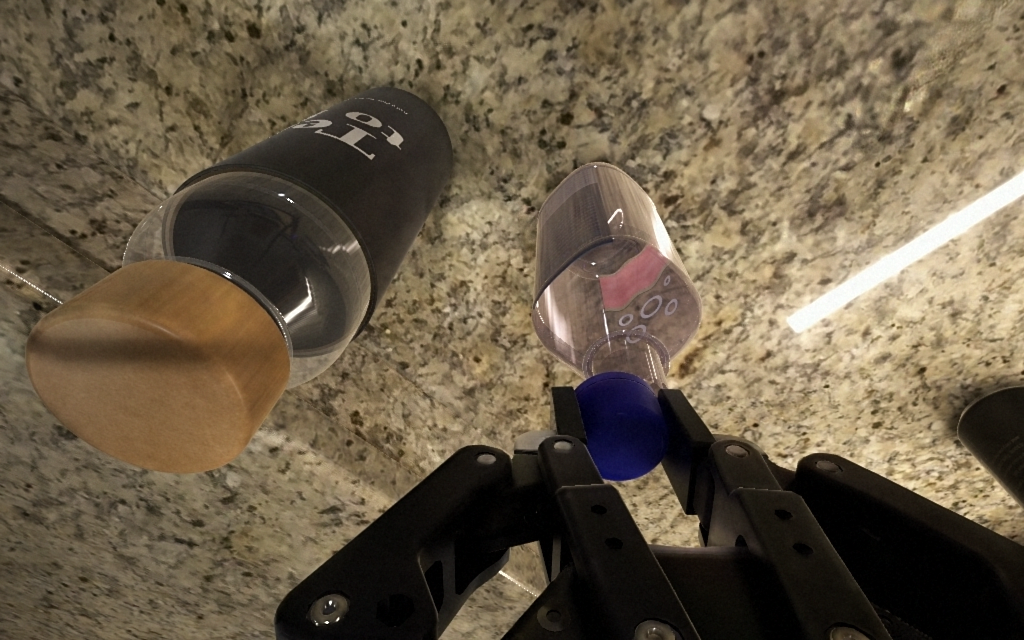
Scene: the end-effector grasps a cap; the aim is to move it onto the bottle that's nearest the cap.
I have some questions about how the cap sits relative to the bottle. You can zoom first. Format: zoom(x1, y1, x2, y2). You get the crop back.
zoom(520, 300, 750, 530)
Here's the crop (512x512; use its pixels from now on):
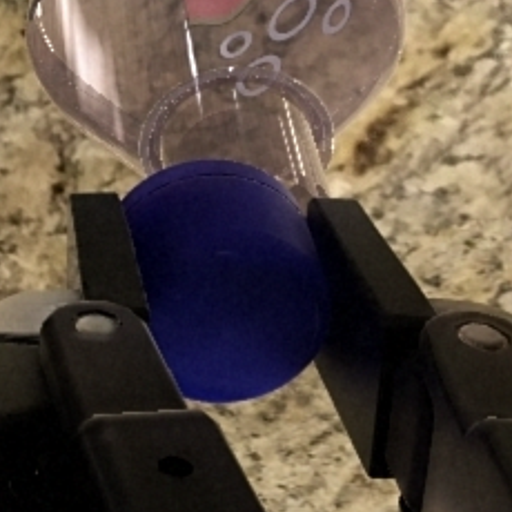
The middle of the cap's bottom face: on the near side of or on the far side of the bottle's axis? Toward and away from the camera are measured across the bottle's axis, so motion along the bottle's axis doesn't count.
Near side
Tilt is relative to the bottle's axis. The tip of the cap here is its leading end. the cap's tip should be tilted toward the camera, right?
yes
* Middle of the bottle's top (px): (253, 230)
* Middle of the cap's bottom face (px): (204, 243)
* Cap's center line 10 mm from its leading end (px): (215, 286)
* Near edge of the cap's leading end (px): (187, 160)
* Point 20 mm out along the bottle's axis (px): (273, 327)
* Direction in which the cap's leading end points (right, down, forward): [0.02, -0.44, 0.90]
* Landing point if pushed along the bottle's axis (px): (200, 219)
